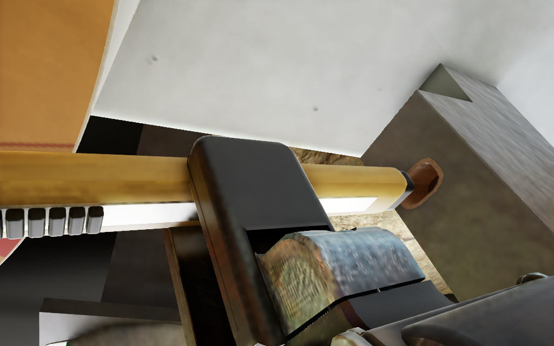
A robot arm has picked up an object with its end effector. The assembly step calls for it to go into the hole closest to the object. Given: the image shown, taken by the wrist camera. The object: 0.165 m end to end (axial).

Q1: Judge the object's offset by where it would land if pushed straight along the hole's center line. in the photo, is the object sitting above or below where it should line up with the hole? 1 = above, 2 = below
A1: 2

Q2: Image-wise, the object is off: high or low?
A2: Low

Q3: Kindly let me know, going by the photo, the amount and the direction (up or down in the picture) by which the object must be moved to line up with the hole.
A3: Up, 1.8 mm

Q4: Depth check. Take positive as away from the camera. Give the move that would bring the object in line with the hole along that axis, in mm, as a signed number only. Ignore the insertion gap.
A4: +4.6

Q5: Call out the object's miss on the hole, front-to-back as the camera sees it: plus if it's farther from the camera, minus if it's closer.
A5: -4.6 mm

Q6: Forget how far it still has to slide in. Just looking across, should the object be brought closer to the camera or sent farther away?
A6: farther away
